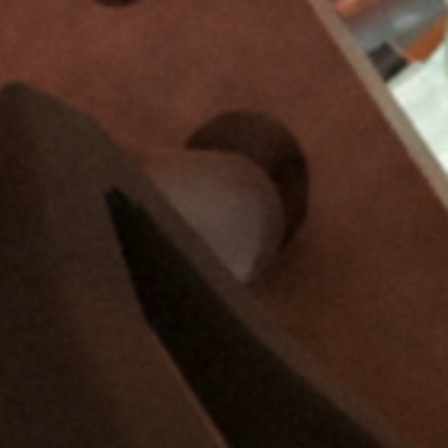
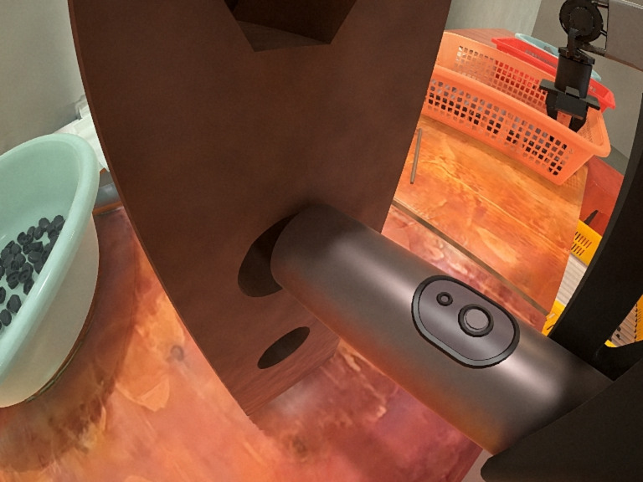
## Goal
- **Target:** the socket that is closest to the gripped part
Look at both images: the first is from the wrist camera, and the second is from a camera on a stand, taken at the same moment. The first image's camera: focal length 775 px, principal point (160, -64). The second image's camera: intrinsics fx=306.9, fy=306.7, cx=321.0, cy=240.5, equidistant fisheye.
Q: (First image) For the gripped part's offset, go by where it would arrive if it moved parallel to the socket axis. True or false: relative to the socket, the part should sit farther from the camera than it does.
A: True
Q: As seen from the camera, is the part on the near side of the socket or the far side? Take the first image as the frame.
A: near
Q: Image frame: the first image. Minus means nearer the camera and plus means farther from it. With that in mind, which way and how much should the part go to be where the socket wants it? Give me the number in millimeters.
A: +1.4 mm
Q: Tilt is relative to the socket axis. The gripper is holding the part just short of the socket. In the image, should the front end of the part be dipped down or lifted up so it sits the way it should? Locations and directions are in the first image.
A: down
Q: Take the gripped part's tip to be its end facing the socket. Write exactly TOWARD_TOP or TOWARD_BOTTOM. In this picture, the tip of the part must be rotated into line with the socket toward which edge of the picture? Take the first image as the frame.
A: TOWARD_BOTTOM
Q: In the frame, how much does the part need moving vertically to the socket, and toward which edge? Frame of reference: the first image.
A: 6.4 mm, toward the top edge
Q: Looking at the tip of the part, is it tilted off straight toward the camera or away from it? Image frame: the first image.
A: Away
